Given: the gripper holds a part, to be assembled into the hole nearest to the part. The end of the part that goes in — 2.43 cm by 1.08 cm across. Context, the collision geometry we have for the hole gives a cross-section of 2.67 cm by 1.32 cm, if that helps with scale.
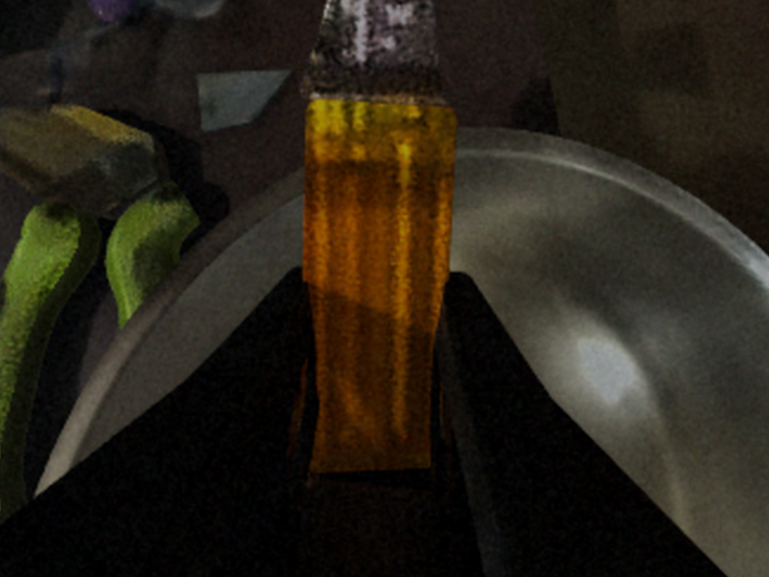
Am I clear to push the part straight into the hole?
No. Tilt the part's tail end 3° away from the camera, pivoting on its leading end. Twist it 7° clockwise, as seen from its tail end. Shift the part 4.1 mm right and 4.5 mm away from the camera. Then slide it straight in.

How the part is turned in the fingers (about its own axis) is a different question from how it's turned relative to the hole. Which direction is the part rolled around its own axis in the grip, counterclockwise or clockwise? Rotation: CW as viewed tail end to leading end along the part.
Counterclockwise

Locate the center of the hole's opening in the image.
(387, 457)

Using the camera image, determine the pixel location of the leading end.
(365, 449)

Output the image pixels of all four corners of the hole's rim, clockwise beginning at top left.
(322, 426), (457, 440), (461, 494), (309, 477)

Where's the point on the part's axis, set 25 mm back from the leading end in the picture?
(375, 317)

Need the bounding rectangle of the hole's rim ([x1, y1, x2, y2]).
[309, 426, 461, 494]

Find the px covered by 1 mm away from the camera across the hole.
4.0

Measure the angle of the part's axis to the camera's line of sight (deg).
50°

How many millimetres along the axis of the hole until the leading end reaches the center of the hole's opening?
4.7 mm

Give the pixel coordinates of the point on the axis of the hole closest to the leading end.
(389, 433)

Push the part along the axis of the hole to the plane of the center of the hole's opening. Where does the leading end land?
(363, 475)
